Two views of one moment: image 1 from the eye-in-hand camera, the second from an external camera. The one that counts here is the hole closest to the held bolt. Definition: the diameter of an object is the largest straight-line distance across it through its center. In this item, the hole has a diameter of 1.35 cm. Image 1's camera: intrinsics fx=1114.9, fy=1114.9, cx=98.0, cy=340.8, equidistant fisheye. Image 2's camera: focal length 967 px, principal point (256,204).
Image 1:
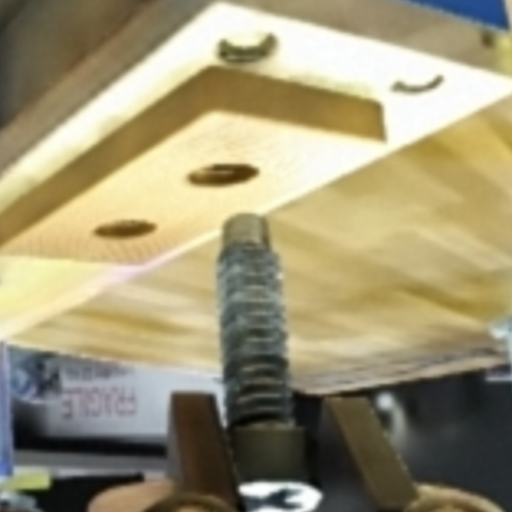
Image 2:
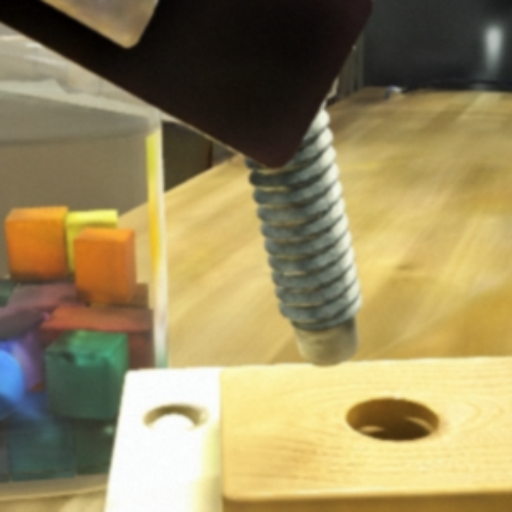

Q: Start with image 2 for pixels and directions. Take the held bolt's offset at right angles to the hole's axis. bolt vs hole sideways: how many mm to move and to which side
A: 8.9 mm, right
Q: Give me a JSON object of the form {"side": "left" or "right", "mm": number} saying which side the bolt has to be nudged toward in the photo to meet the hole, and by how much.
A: {"side": "right", "mm": 8.9}
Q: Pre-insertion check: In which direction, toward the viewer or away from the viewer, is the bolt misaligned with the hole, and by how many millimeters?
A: Toward the viewer, 5.2 mm
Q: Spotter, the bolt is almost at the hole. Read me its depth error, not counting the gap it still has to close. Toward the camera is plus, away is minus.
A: +5.2 mm
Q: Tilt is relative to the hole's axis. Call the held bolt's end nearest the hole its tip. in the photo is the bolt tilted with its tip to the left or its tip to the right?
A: right
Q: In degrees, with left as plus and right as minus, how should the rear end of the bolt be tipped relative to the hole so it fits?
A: -9.9°
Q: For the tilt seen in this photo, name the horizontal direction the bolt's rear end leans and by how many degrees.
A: Left, 9.9°
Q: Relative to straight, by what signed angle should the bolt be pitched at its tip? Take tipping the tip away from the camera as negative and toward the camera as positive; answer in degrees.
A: +12.2°
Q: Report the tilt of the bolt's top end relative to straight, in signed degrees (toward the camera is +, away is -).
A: +12.2°
